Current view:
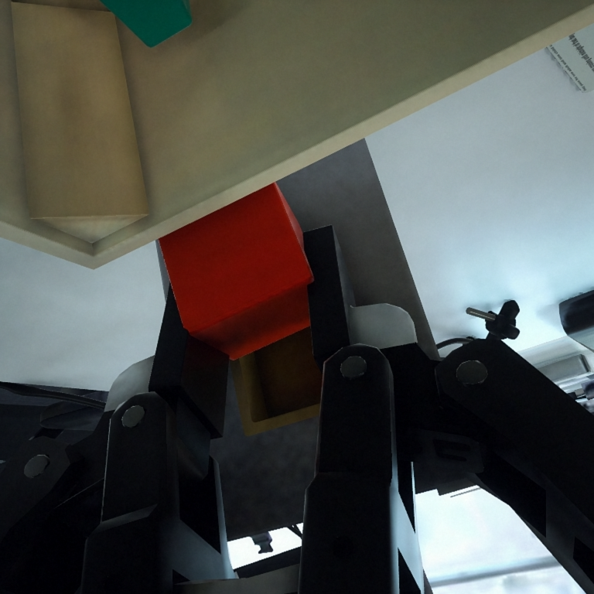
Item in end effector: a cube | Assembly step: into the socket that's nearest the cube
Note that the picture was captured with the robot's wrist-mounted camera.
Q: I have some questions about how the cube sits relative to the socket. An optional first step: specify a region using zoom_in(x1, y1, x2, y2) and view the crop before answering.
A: zoom_in(110, 110, 470, 470)
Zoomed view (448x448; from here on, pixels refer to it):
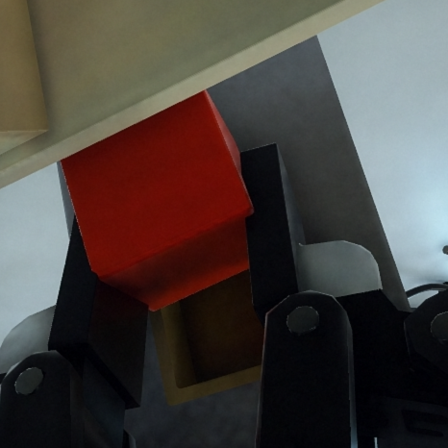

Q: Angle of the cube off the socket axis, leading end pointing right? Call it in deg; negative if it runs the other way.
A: 2

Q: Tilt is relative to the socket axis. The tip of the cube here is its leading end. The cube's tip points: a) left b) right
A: b

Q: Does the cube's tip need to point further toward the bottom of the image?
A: No

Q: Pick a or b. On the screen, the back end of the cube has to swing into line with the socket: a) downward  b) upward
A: a

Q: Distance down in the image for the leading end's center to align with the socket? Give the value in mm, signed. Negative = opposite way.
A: 15

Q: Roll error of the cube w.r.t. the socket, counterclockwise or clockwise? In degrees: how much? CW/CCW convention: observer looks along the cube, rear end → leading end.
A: counterclockwise, 7 deg

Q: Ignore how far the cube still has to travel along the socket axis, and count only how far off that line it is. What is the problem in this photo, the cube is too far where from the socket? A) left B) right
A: A

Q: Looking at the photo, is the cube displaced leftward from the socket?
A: Yes

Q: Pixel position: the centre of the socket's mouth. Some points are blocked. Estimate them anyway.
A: [229, 296]

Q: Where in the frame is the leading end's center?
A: [193, 222]

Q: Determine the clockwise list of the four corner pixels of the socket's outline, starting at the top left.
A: [147, 247], [279, 206], [320, 349], [177, 389]

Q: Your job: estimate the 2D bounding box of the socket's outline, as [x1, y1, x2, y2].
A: [147, 206, 320, 389]

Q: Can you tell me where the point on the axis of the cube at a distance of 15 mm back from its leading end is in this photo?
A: [170, 195]

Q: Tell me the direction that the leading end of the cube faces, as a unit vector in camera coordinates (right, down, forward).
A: [0.25, 0.32, 0.91]

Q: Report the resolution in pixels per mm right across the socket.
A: 4.6

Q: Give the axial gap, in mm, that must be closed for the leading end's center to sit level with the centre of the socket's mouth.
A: 5 mm

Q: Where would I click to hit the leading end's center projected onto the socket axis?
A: [223, 290]

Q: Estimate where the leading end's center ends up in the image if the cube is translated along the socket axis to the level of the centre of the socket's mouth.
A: [200, 229]
